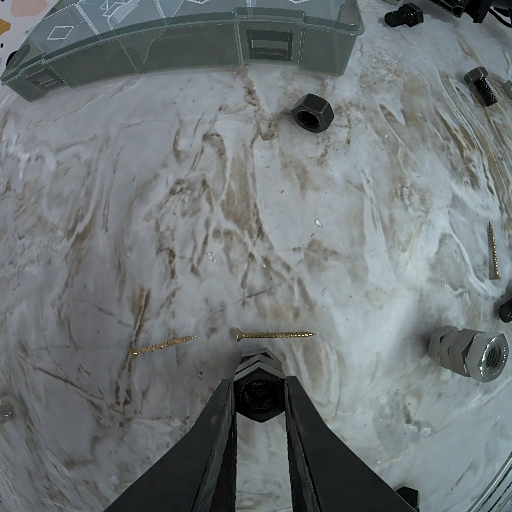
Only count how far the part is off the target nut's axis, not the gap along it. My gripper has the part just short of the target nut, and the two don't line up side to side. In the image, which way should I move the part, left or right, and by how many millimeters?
Left, 0.7 mm
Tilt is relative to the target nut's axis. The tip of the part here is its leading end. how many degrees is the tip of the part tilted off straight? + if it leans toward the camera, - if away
-4°
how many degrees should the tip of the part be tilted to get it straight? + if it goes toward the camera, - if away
+4°
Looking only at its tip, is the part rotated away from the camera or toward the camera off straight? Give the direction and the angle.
Away from the camera, 4°
